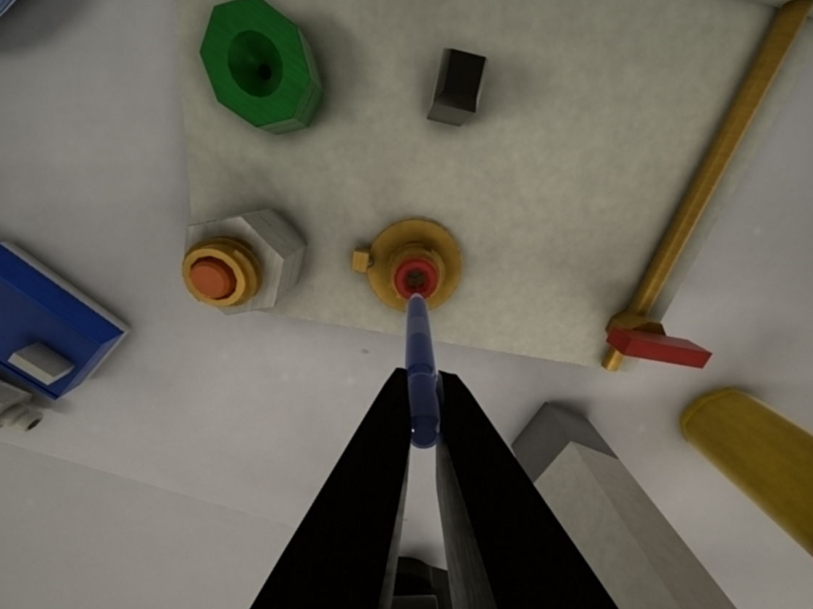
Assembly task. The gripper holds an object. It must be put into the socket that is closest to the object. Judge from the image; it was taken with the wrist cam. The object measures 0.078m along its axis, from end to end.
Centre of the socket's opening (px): (416, 281)
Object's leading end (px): (416, 296)
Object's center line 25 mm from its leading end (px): (417, 321)
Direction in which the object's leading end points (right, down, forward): [0.01, -0.41, 0.91]
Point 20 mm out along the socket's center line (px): (418, 297)
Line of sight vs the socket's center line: 17°
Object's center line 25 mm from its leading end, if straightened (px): (419, 321)
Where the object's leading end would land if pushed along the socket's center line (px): (416, 293)
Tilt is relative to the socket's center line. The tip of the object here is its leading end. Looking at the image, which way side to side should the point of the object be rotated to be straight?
Left
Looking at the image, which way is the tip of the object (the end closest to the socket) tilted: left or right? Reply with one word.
right
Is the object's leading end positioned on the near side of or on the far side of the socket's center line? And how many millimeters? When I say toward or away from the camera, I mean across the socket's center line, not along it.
5 mm to the far side
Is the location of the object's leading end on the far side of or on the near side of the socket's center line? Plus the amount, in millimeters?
5 mm to the far side
